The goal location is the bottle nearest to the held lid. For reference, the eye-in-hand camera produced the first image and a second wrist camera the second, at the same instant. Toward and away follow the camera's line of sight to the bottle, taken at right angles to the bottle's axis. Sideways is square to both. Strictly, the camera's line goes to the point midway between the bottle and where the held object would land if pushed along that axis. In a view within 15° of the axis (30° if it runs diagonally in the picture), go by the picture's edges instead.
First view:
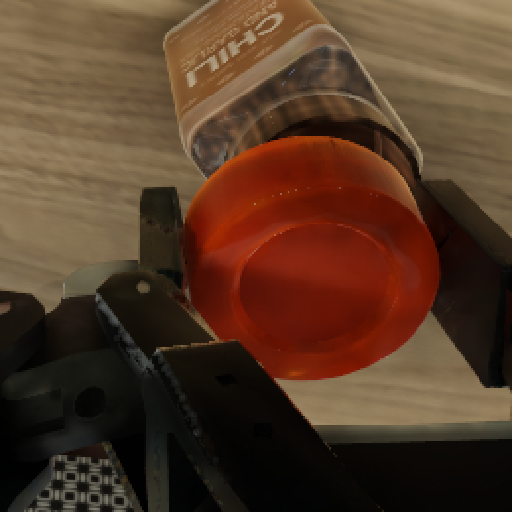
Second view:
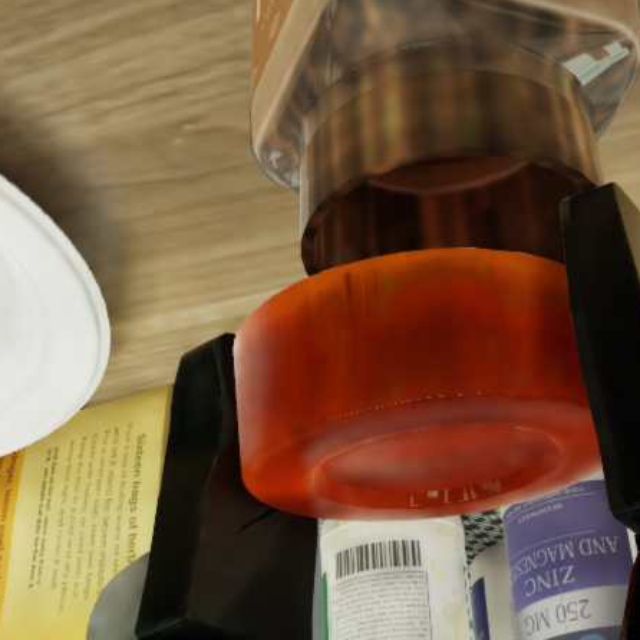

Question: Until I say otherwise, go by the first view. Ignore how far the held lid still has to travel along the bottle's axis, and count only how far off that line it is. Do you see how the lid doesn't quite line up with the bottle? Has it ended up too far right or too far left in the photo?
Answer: It's ended up too far left.
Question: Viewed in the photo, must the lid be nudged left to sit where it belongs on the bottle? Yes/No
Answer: No
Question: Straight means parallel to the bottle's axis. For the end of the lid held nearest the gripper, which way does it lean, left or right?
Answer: left
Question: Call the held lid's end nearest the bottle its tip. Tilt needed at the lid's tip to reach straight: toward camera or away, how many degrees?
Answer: Away, 5°
